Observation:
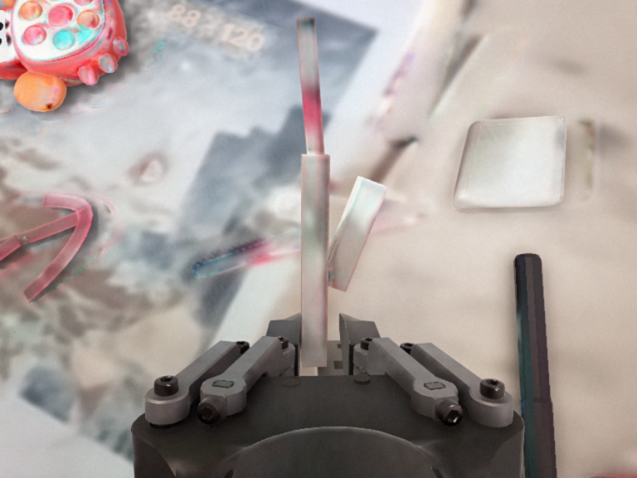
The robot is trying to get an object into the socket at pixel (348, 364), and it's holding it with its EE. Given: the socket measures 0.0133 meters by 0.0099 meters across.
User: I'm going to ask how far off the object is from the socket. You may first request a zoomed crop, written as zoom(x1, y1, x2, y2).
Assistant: zoom(240, 220, 430, 410)
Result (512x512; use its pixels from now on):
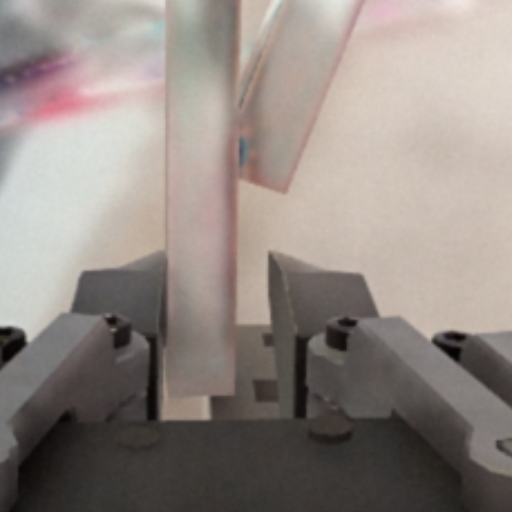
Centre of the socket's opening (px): x=293, y=390
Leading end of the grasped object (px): x=199, y=385
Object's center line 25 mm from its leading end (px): x=197, y=245
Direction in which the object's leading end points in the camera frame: [0.01, 0.97, 0.25]
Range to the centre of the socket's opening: 22.9 cm
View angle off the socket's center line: 69°
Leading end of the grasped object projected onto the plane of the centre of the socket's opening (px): x=199, y=392
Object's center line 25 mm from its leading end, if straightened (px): x=201, y=238

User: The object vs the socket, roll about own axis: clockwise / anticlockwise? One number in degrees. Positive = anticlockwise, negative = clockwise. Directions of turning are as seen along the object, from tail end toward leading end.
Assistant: +4

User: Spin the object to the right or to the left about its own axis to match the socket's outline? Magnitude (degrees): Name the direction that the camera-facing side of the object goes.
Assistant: 4° left

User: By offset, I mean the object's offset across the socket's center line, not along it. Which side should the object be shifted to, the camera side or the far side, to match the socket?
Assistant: The far side, 1.9 mm.

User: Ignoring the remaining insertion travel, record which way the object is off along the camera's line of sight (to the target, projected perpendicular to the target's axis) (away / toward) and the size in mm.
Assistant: Toward, 1.9 mm

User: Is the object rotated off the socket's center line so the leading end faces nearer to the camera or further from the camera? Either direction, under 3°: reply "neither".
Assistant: Further

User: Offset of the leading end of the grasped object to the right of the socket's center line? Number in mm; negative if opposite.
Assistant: -15.8
